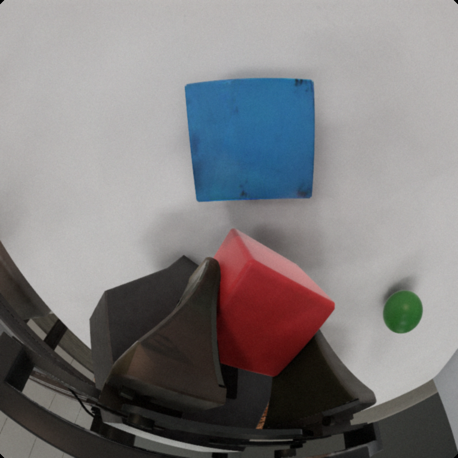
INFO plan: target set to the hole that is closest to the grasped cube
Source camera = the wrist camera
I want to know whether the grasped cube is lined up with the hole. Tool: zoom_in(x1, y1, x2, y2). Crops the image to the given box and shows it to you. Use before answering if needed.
zoom_in(90, 198, 350, 458)
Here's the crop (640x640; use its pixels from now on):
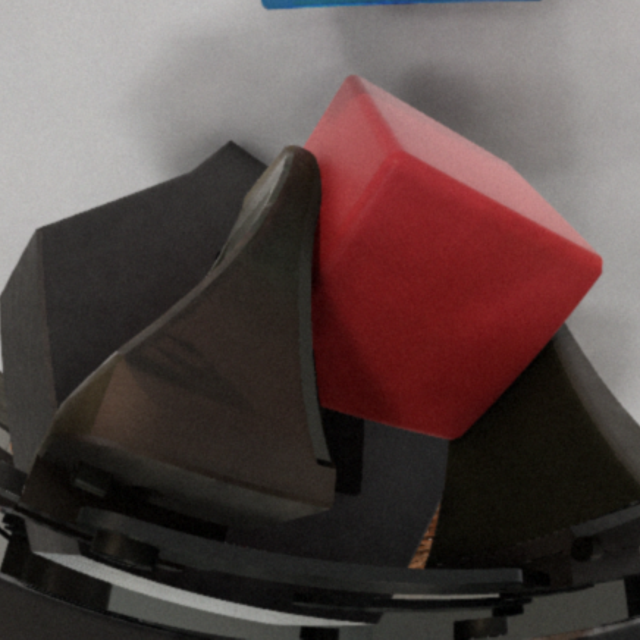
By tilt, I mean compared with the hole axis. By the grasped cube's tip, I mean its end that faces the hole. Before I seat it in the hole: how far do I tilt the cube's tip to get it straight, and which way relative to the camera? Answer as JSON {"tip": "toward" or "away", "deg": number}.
{"tip": "away", "deg": 8}
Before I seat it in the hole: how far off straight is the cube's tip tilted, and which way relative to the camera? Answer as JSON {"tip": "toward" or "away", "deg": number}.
{"tip": "toward", "deg": 8}
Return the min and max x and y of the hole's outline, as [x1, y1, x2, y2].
[163, 247, 368, 498]
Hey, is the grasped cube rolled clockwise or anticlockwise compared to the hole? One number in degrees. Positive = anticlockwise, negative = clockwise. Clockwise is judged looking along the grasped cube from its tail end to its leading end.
0
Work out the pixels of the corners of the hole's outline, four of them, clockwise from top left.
[219, 247], [368, 332], [360, 498], [163, 425]
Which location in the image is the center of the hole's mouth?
[285, 373]
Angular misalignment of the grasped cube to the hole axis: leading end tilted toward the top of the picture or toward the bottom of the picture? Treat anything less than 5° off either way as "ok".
down
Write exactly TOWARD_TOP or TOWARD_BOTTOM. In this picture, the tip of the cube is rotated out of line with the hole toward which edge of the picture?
TOWARD_BOTTOM
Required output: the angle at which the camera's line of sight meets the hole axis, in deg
42°
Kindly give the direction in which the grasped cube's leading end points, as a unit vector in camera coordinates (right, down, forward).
[-0.53, 0.84, 0.15]
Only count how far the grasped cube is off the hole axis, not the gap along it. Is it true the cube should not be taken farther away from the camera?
Yes
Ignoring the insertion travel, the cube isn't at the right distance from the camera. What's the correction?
Bring it closer to the camera.
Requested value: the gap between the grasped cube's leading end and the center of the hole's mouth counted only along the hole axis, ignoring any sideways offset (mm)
19 mm
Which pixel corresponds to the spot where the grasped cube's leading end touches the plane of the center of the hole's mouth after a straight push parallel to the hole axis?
[290, 368]
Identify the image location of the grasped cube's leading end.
[341, 339]
